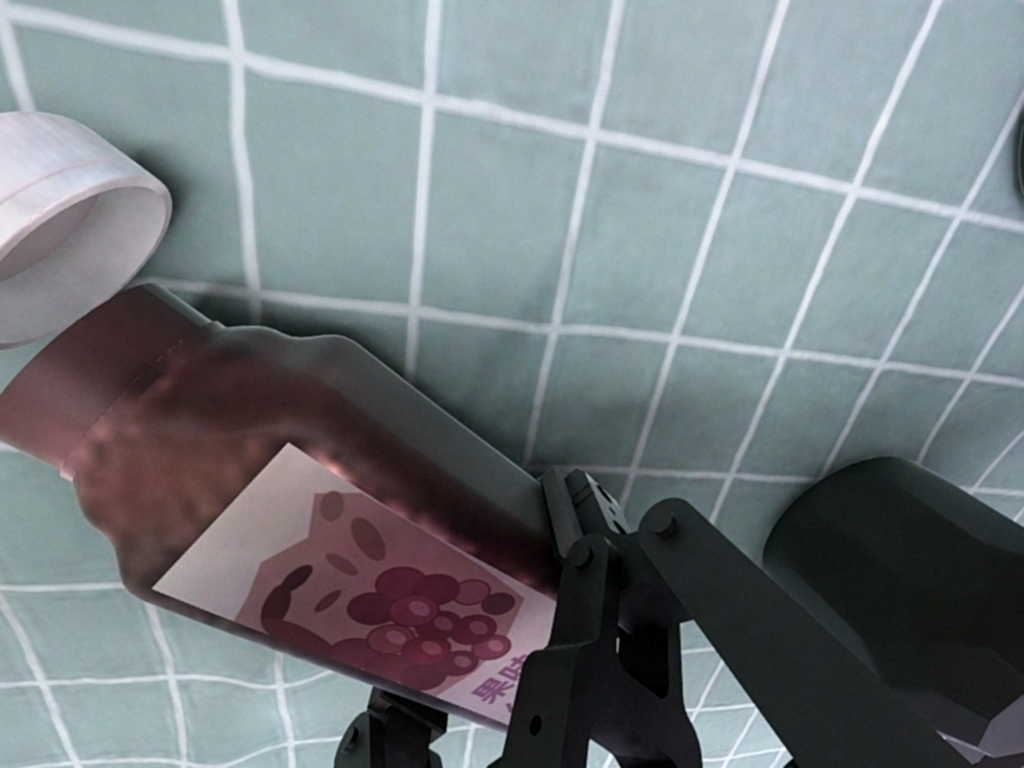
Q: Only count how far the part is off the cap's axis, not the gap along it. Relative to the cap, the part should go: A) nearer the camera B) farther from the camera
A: A
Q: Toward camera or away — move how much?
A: 3 mm toward the camera.
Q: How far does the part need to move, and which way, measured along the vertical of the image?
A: 13 mm toward the top
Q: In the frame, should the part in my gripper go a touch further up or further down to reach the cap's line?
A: up
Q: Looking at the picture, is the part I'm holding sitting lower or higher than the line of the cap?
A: lower
